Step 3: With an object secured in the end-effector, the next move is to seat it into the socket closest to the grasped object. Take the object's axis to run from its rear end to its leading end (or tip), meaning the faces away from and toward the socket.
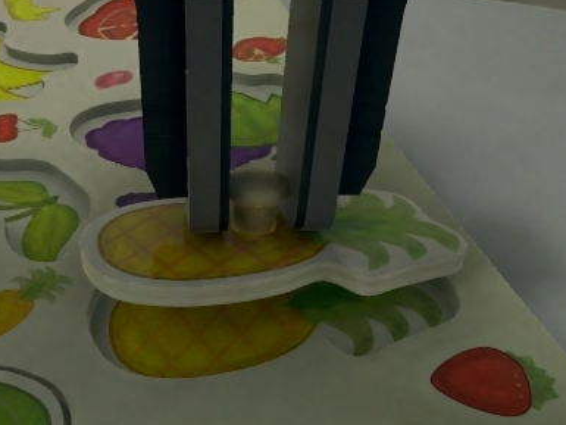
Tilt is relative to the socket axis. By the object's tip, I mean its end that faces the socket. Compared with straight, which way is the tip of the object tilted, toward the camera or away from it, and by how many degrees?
Toward the camera, 12°
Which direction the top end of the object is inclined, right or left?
It is inclined to the right.
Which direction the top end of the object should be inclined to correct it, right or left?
It should be inclined to the left.
